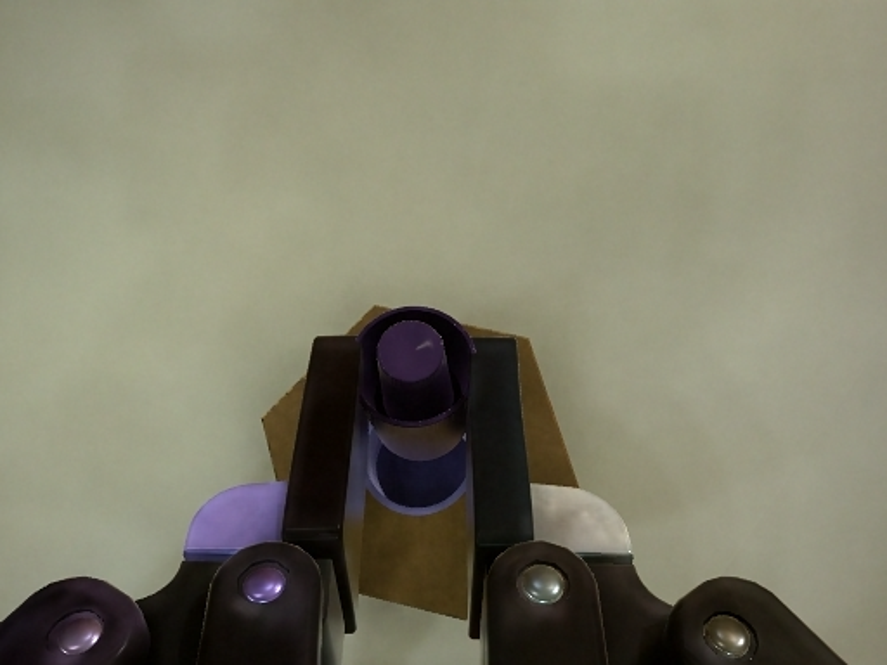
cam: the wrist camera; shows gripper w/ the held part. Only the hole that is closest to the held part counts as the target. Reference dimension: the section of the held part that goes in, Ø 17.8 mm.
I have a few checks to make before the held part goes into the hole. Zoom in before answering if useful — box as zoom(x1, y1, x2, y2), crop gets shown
zoom(270, 290, 510, 530)
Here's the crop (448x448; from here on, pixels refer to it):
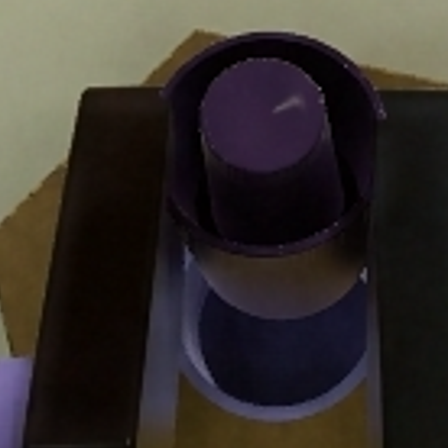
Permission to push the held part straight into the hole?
Not yet. Swing the held part's tail end 7.7° toward the bottom of the picture, pivoting on its leading end. Shift the held part 1.7 mm to the left and 4.3 mm toward the bottom of the picture. Then push it straight in.
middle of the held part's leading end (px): (283, 235)
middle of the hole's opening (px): (276, 307)
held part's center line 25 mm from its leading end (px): (265, 129)
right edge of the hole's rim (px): (375, 306)
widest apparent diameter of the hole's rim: 199 px
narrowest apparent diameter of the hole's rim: 194 px
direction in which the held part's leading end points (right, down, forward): [0.03, 0.40, 0.92]
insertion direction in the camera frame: [0.05, 0.27, 0.96]
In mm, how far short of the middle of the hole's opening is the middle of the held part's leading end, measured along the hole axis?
Unclear when looking along the axis: about 8 to 26 mm. A look from the side would help.
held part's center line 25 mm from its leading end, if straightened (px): (258, 173)
